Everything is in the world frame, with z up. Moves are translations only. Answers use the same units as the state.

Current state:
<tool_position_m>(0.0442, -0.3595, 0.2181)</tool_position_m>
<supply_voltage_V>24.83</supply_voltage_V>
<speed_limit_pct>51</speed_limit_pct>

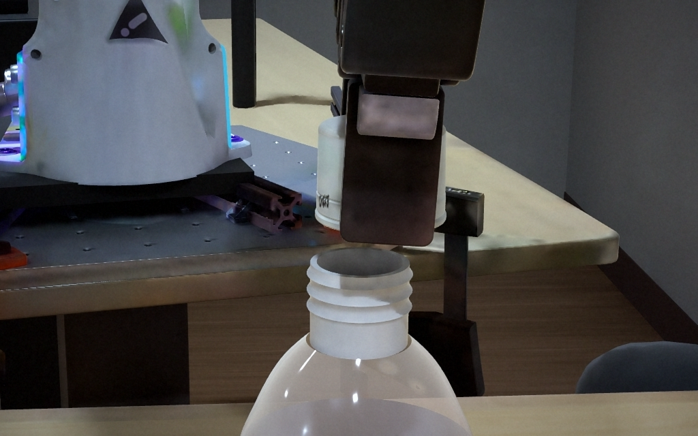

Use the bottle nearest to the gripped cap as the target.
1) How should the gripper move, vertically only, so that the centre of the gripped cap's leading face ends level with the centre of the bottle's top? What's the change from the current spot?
(0.0000, 0.0000, -0.0129)

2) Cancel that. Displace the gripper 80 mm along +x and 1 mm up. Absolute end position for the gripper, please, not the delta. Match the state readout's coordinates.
(0.1242, -0.3595, 0.2191)
